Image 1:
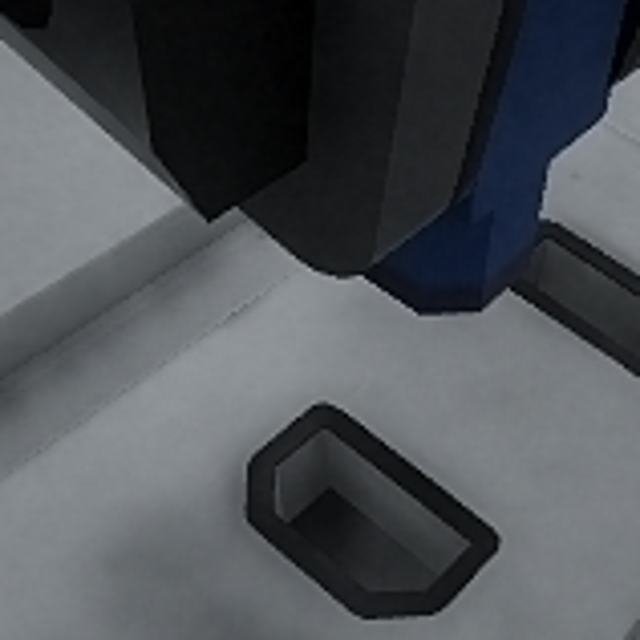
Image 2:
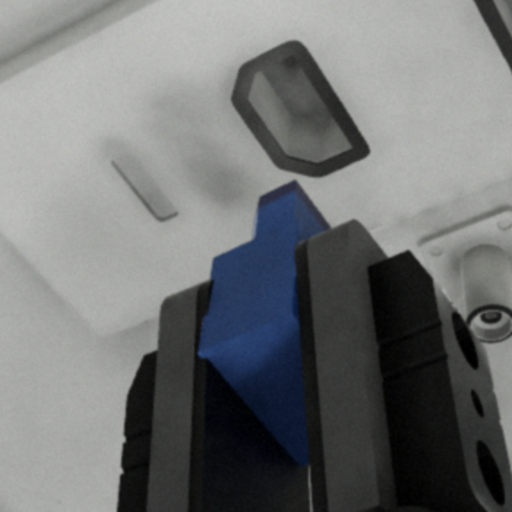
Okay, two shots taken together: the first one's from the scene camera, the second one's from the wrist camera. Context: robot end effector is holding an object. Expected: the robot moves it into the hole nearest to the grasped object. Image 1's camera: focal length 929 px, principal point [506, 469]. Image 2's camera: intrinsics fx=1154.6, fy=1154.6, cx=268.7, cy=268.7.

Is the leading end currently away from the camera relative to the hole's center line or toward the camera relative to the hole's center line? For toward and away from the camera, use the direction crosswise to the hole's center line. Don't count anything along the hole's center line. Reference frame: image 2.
toward
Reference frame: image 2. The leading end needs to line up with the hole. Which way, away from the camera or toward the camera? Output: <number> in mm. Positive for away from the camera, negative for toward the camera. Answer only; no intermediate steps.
+2.6
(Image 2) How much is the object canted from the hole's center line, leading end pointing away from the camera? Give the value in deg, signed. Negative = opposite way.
+1
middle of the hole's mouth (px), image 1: [359, 515]
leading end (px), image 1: [383, 230]
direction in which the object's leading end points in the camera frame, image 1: [-0.11, 0.54, 0.84]
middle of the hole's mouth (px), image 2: [295, 116]
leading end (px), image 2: [306, 240]
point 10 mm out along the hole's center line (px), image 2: [292, 156]
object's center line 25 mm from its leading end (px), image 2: [297, 383]
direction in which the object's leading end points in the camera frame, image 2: [0.06, -0.65, 0.76]
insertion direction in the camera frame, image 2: [0.07, -0.66, 0.75]
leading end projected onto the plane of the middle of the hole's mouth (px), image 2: [315, 103]
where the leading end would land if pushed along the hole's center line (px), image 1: [382, 485]
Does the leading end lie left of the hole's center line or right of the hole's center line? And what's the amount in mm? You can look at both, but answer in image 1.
right, 2.1 mm
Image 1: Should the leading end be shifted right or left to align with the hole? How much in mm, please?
left, 2.1 mm
